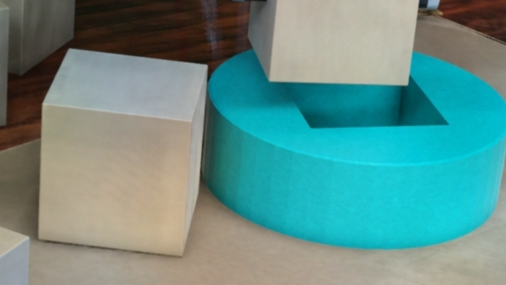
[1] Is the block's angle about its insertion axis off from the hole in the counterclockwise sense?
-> No.
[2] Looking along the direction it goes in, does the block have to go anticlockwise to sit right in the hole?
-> Yes
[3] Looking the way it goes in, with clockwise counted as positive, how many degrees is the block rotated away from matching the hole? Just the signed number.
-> +5
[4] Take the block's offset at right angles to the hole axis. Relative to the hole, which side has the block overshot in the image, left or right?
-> Left
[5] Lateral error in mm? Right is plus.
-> -16.8 mm
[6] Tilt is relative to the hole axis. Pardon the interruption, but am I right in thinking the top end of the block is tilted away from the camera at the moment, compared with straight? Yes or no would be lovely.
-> Yes
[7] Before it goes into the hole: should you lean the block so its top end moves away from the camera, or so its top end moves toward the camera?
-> toward
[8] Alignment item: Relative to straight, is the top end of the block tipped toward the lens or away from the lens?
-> The top end is tipped 4° away from the lens.
